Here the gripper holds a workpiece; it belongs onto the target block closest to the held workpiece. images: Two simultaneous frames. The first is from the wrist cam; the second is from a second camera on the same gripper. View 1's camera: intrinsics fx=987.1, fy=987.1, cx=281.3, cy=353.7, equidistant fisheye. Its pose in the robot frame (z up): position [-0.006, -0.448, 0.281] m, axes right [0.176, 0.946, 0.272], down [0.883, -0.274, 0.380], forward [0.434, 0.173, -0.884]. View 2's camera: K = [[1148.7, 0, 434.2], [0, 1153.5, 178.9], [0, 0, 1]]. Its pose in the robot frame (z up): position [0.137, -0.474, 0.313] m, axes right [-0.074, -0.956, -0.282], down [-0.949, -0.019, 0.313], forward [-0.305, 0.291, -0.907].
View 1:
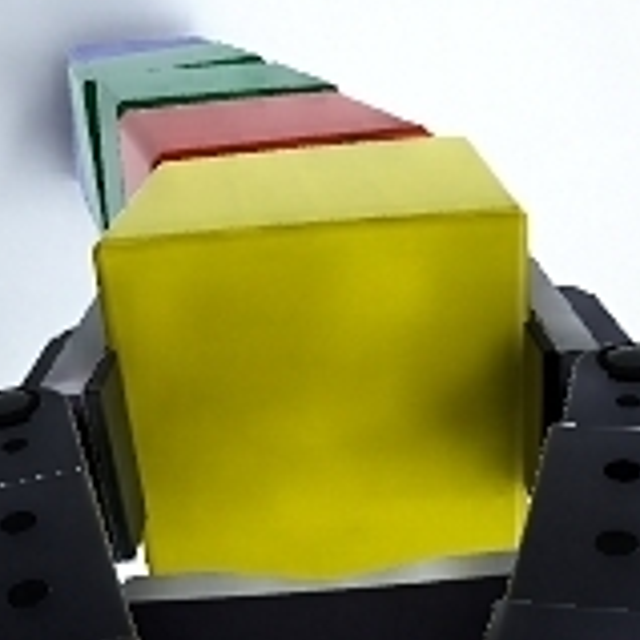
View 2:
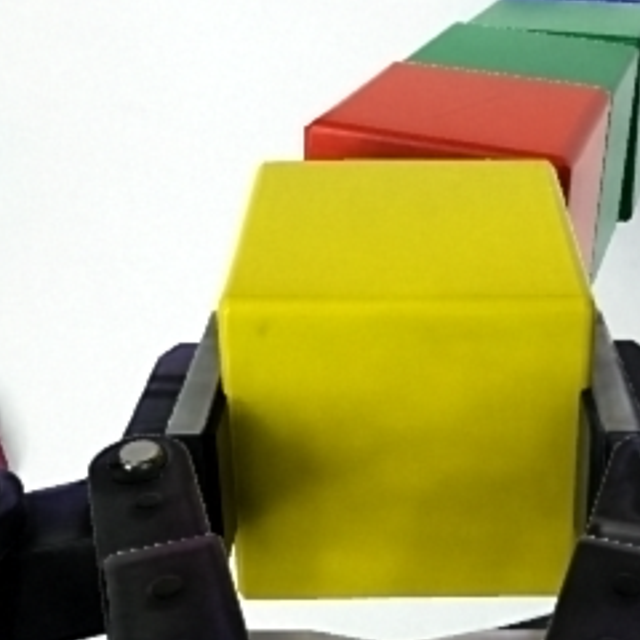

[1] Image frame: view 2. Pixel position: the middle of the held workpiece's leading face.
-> (406, 290)

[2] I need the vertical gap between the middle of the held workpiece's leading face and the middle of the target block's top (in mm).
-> 9.1 mm

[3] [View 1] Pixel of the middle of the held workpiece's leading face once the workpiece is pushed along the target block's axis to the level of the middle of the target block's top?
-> (308, 277)

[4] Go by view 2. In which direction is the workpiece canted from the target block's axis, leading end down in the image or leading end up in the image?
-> up

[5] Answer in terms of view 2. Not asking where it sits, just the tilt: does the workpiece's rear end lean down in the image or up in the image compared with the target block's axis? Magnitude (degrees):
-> down, 3°

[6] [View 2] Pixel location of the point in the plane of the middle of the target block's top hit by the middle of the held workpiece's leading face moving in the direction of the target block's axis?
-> (421, 270)

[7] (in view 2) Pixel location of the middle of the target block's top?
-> (424, 270)

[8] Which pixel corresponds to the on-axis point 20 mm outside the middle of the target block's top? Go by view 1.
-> (343, 319)

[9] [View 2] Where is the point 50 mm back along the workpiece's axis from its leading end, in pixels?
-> (402, 459)

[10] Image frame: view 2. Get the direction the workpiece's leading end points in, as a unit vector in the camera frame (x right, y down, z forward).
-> [-0.01, -0.37, 0.93]

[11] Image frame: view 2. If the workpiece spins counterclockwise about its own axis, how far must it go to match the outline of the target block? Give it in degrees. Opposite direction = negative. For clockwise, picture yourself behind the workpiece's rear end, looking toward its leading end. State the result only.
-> -3

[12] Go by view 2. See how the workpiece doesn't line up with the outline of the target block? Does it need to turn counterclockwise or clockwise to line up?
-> clockwise

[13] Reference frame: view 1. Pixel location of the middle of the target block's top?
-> (305, 278)

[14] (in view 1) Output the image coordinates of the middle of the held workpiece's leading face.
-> (325, 294)

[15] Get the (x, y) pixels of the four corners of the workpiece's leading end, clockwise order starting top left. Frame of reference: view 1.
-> (153, 161), (469, 132), (480, 417), (194, 440)

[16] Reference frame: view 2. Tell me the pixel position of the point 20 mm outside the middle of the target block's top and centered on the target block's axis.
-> (390, 316)

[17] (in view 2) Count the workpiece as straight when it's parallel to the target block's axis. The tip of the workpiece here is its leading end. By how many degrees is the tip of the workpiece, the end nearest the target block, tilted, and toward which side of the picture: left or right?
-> 17° to the left

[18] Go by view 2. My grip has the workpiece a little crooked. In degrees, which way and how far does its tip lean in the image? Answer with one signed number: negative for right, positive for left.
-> 17°

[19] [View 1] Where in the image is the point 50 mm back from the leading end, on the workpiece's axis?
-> (331, 432)
